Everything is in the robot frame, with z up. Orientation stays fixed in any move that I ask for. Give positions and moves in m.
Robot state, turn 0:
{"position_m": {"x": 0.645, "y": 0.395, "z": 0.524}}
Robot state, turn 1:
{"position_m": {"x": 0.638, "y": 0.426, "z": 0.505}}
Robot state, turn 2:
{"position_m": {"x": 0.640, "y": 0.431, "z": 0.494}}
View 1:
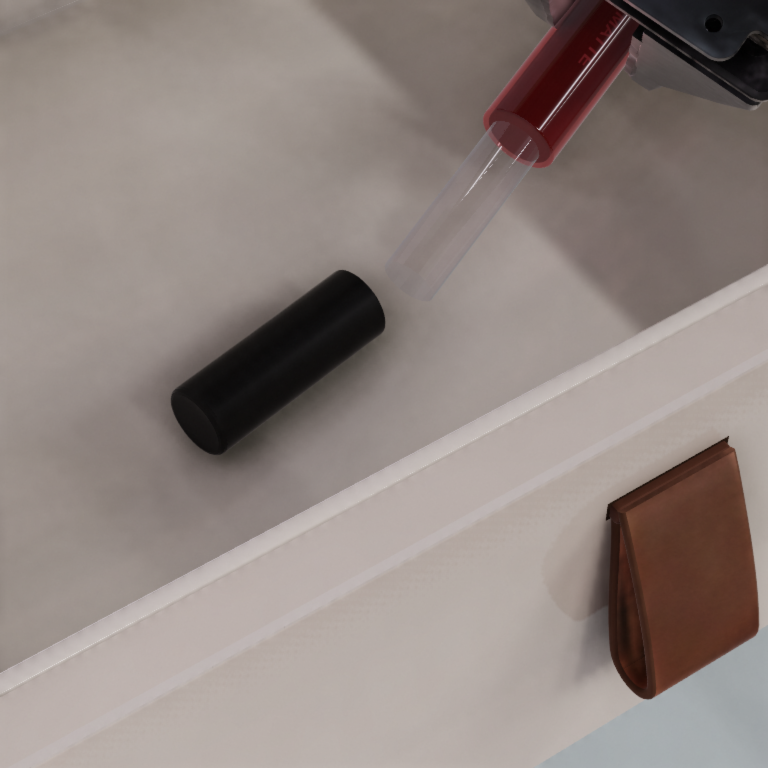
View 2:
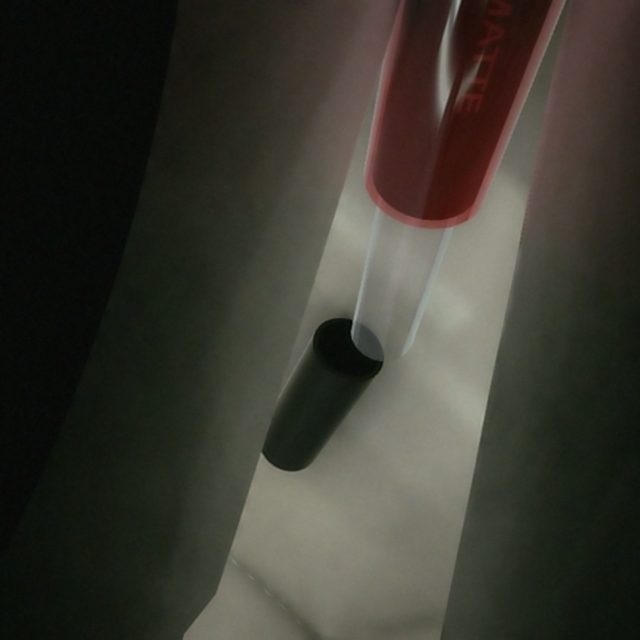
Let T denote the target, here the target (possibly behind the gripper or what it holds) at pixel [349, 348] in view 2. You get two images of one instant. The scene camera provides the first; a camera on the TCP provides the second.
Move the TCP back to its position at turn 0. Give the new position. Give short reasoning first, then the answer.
Now at {"x": 0.640, "y": 0.431, "z": 0.494}
Move by {"x": 0.005, "y": -0.036, "z": 0.030}
x: 0.640 + 0.005 = 0.645
y: 0.431 - 0.036 = 0.395
z: 0.494 + 0.030 = 0.524
=> {"x": 0.645, "y": 0.395, "z": 0.524}
